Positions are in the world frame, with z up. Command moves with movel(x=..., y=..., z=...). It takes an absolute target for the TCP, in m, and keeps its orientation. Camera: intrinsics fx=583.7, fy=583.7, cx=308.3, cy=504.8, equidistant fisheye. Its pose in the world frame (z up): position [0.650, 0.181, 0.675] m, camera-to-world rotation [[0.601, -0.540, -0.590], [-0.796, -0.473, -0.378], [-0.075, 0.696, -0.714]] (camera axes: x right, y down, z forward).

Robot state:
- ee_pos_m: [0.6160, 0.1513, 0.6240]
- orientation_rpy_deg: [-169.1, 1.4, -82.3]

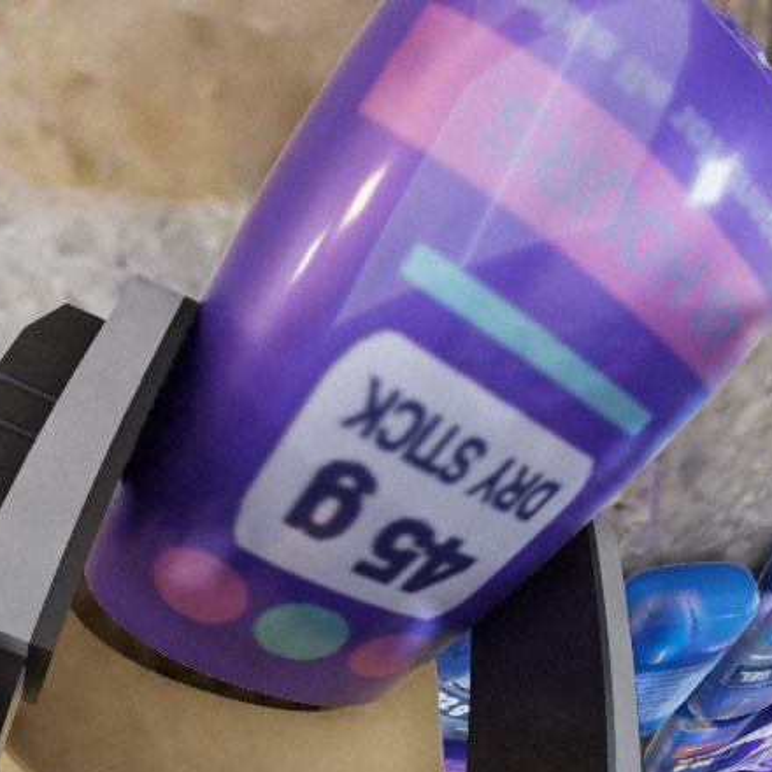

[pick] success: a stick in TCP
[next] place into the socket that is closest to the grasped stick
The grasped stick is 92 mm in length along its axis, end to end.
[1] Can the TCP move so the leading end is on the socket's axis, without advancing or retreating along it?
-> movel(x=0.6156, y=0.1536, z=0.6229)
